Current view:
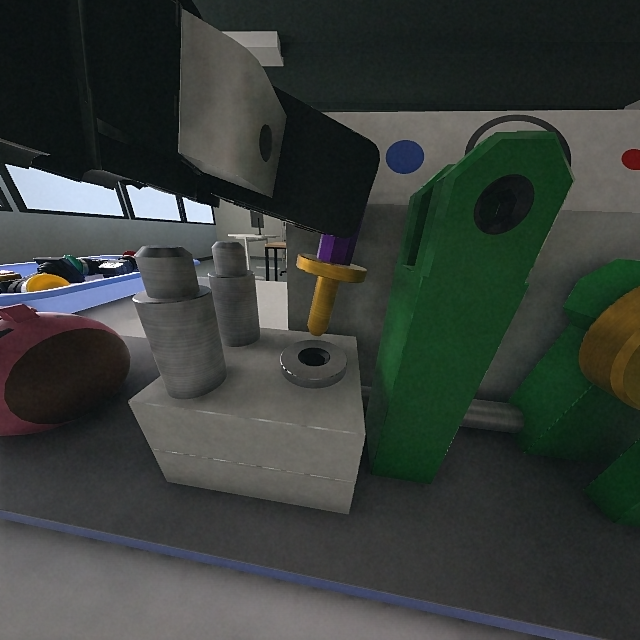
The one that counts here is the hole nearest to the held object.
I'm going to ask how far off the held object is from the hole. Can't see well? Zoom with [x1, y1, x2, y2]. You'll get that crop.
[230, 260, 370, 400]
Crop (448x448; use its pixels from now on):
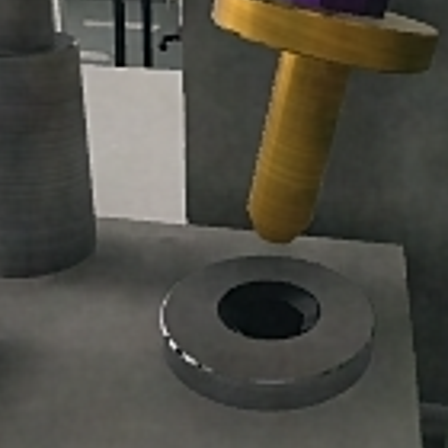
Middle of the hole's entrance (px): (269,308)
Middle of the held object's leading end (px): (274,235)
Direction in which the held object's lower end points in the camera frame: [-0.22, 0.90, 0.37]
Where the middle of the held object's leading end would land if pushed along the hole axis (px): (272,287)

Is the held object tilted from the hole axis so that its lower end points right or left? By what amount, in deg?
Left, 10°

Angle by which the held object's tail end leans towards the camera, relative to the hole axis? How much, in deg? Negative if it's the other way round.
-2

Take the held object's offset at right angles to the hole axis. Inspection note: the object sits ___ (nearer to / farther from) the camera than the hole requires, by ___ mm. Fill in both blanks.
Farther from, 4.5 mm

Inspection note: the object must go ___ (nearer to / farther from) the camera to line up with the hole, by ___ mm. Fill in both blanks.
Nearer to, 4.5 mm
